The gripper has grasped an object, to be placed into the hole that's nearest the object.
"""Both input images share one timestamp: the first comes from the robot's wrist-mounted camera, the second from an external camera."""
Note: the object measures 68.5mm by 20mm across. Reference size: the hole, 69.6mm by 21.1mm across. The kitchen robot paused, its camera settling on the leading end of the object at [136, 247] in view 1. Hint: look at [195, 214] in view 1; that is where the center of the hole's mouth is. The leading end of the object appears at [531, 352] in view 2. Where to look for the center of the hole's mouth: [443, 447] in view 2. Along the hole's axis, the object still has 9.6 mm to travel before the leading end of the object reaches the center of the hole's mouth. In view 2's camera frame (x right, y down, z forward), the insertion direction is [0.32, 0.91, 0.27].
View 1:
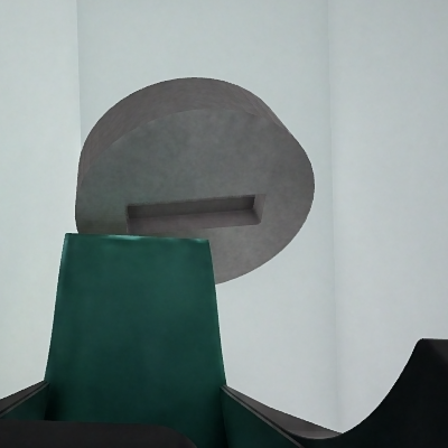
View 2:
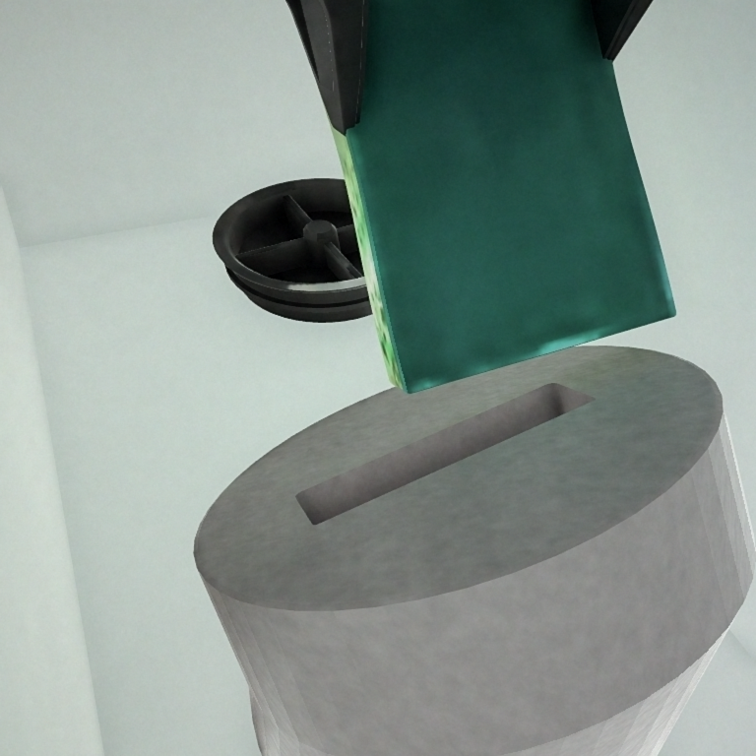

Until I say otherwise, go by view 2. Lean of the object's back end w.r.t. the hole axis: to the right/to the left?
Right
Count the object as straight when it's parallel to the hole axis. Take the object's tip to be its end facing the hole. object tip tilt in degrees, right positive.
-3
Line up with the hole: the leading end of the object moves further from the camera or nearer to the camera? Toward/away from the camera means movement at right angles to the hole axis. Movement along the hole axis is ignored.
Nearer
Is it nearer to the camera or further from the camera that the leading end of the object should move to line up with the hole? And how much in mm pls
18.9 mm nearer
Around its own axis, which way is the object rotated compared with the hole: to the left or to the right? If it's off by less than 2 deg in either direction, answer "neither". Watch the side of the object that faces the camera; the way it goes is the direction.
Left
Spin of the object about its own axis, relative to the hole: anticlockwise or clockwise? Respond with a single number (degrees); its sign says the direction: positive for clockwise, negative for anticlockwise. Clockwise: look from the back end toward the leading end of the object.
4
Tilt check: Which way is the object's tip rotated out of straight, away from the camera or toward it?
The tip is rotated 8° toward the camera.
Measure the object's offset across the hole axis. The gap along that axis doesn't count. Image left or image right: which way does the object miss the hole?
Image right
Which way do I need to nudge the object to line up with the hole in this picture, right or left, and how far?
Left, 26.2 mm
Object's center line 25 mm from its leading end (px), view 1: [135, 297]
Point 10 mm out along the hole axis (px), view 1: [199, 229]
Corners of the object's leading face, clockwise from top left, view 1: [65, 231], [209, 238], [202, 261], [68, 255]
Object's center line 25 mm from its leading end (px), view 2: [507, 252]
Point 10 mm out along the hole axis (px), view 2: [430, 408]
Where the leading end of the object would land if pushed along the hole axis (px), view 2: [541, 388]
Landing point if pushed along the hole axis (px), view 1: [134, 232]
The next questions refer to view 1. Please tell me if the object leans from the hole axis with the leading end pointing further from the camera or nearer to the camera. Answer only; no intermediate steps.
Nearer
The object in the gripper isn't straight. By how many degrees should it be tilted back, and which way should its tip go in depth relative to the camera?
6°, tip away from the camera
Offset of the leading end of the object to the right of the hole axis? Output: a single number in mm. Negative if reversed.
-32.0
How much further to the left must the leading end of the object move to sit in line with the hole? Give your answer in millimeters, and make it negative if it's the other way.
-32.0
